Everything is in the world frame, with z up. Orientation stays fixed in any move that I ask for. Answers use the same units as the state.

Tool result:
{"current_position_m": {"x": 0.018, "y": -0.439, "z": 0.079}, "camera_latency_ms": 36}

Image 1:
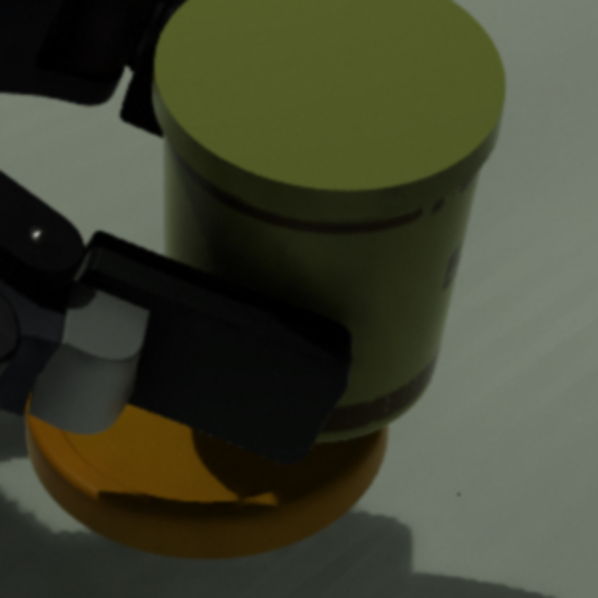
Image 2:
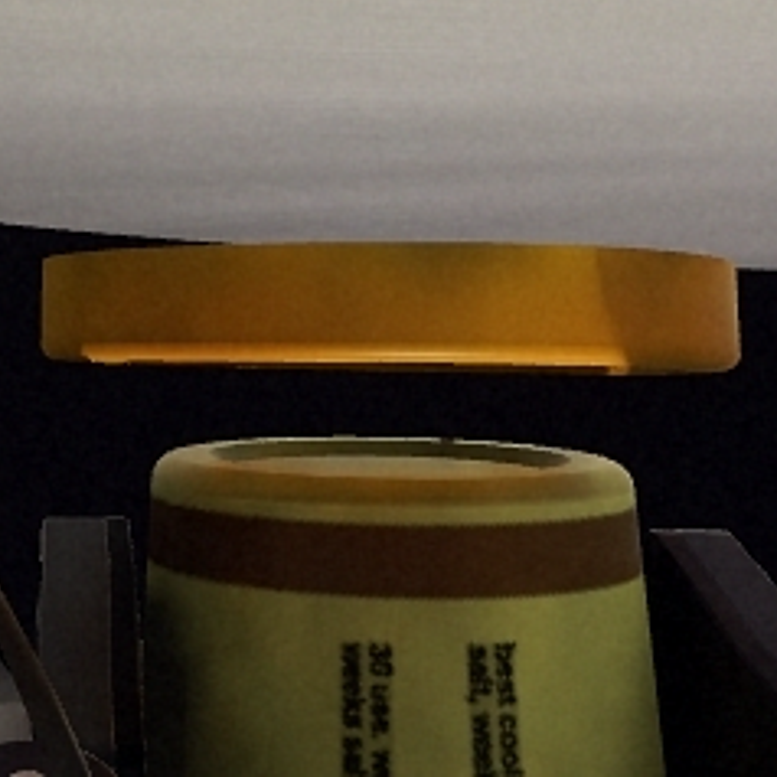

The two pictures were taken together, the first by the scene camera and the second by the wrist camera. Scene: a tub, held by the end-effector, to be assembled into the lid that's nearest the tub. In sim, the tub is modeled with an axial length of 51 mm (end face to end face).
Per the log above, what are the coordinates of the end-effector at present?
{"x": 0.018, "y": -0.439, "z": 0.079}
